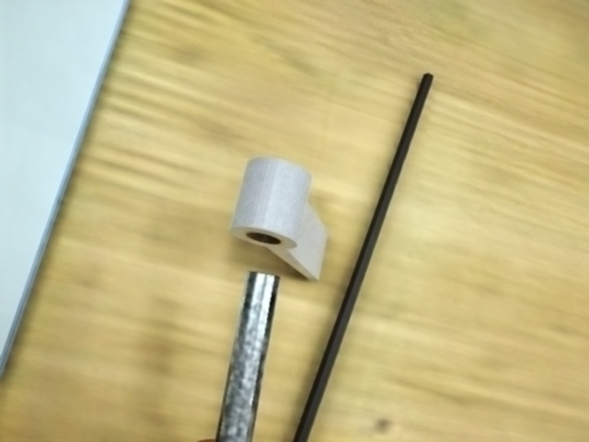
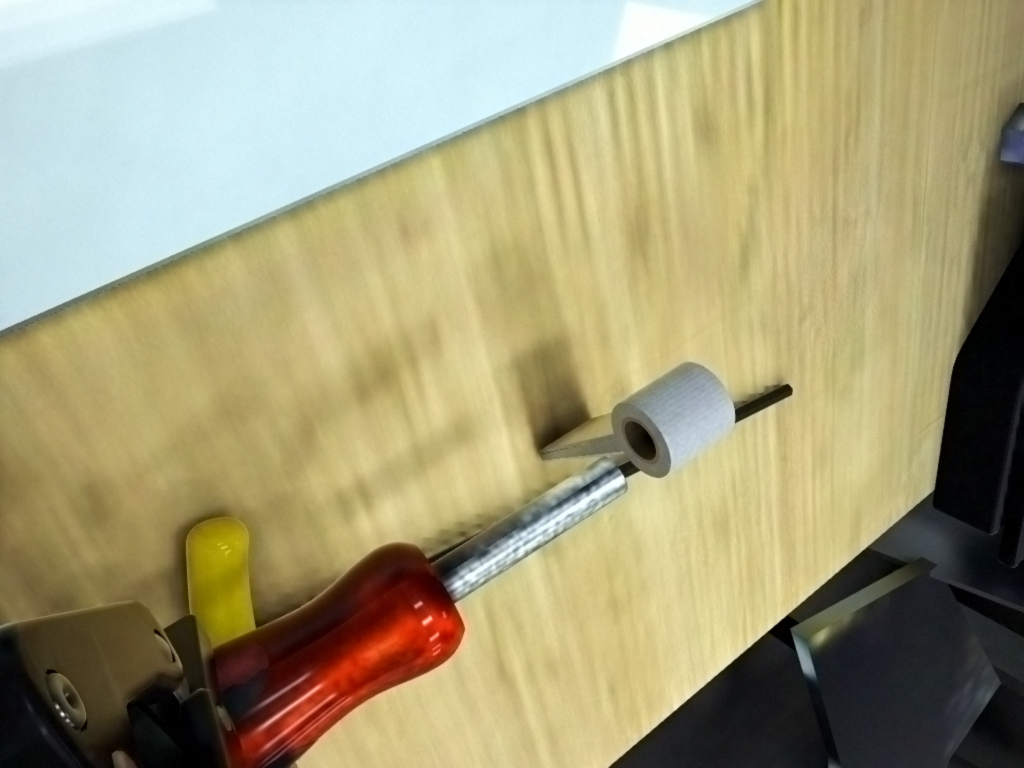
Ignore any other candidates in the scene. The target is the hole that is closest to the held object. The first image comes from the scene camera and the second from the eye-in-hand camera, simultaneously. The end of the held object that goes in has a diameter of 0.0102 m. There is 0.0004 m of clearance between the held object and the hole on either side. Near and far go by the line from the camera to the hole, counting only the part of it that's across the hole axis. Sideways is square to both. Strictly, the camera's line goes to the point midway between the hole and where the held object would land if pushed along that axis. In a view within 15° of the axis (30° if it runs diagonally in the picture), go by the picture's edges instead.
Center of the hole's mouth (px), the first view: [263, 238]
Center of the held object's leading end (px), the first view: [263, 273]
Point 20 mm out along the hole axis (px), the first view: [248, 302]
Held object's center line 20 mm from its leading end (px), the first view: [251, 342]
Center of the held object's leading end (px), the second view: [614, 473]
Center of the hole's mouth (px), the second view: [640, 440]
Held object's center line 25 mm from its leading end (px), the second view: [529, 528]
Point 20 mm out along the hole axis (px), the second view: [578, 481]
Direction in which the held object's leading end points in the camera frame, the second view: [0.83, -0.47, 0.29]
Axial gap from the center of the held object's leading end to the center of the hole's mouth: 11 mm
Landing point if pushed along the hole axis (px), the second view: [647, 451]
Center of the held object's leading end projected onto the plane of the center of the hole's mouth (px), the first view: [271, 238]

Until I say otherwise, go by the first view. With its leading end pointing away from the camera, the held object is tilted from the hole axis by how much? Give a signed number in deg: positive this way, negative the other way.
-6.2

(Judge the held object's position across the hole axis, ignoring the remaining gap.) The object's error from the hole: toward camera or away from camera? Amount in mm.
Toward camera, 2 mm.

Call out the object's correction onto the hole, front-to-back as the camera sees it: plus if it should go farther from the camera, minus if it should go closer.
+2 mm

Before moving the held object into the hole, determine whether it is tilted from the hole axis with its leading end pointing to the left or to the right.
Left

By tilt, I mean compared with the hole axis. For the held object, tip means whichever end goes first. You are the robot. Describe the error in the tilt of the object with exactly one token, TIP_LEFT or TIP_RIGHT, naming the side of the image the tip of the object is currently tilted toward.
TIP_LEFT

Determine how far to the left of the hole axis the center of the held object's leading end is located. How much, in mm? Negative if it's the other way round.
-3

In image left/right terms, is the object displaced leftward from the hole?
No

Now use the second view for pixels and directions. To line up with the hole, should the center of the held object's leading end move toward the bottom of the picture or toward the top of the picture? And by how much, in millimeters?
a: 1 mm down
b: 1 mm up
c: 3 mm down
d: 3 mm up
d

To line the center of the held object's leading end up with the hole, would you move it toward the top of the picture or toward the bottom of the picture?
Up

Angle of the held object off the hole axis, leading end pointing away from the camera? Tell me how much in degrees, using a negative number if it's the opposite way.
-6.8

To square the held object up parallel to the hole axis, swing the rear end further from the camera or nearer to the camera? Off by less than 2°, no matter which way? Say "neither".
Nearer
